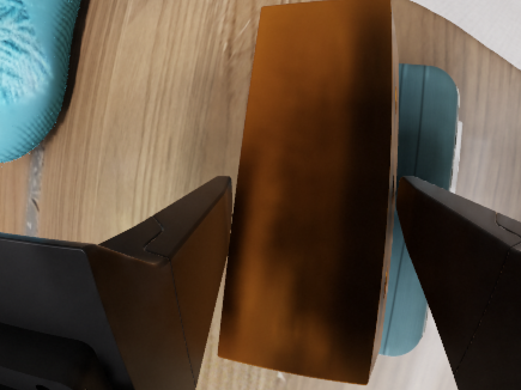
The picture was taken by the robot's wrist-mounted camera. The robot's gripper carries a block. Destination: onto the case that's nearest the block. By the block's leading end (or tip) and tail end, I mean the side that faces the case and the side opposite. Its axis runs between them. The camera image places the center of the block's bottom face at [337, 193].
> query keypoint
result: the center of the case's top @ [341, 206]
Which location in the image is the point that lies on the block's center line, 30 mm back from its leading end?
[318, 179]
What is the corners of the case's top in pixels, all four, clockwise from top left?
[273, 61], [449, 73], [405, 353], [239, 315]
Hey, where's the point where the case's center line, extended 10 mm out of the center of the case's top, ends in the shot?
[335, 208]
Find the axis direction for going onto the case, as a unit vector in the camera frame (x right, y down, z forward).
[0.36, 0.09, 0.93]
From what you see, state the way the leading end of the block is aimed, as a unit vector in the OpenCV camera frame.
[0.33, 0.26, 0.91]
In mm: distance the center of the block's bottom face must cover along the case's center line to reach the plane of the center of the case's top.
Unclear when looking along the axis: about 0 to 15 mm. A side view would help.
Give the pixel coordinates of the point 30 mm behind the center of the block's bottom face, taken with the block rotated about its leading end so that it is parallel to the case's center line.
[315, 197]
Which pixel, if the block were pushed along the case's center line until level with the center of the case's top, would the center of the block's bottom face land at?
[343, 192]
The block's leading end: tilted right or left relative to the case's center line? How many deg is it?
left, 1°
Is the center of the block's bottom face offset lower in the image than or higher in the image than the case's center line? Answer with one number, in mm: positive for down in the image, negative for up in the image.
-5
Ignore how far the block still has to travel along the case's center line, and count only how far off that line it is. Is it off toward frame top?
Yes
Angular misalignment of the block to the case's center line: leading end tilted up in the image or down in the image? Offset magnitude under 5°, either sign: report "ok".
down
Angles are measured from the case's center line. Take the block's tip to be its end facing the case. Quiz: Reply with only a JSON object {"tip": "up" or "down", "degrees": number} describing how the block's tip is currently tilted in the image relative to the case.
{"tip": "down", "degrees": 10}
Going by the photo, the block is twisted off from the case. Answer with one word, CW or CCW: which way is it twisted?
CCW
